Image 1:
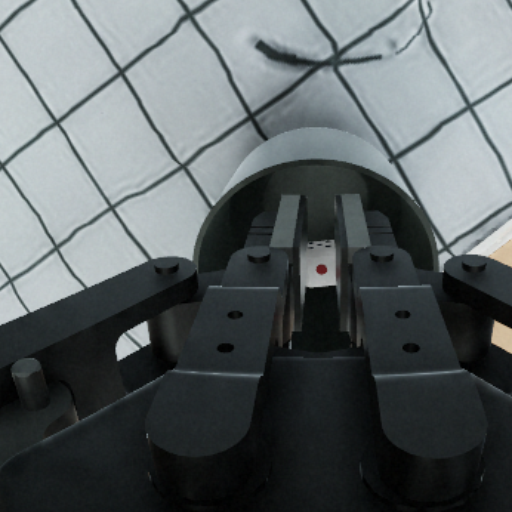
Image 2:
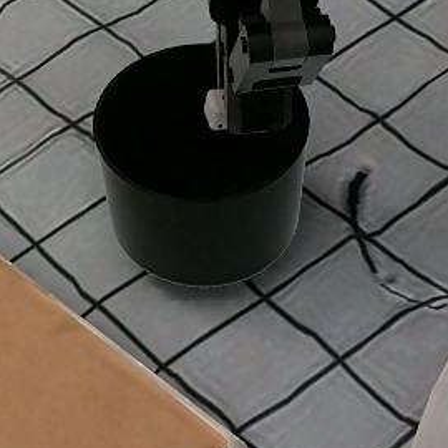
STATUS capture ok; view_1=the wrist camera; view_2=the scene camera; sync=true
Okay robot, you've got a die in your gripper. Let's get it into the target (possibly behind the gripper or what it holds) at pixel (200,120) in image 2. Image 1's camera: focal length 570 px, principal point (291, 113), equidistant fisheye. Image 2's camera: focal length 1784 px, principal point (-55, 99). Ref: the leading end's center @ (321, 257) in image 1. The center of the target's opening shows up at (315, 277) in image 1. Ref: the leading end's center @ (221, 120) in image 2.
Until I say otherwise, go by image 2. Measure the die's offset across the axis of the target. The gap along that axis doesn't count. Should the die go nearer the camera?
No
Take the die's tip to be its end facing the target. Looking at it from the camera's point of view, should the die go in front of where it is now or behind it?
behind
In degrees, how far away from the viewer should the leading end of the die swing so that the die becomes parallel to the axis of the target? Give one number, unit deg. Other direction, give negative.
2
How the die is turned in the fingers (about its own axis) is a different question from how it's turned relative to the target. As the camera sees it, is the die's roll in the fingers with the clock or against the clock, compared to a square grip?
against the clock
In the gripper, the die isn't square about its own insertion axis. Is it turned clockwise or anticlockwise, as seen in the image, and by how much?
anticlockwise, 6°
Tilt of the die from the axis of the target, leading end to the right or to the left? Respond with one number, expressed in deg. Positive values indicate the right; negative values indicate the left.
-9
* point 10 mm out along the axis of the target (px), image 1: (315, 294)
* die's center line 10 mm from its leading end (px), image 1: (321, 268)
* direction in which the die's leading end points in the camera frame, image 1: [0.06, -0.05, 1.00]
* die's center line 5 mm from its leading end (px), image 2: (223, 110)
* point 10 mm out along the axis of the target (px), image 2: (199, 100)
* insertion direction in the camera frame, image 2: [0.13, 0.68, 0.72]
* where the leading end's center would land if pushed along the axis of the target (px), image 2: (221, 121)
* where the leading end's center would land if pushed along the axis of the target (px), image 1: (321, 256)
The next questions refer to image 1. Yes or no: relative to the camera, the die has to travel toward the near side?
No
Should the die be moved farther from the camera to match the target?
Yes
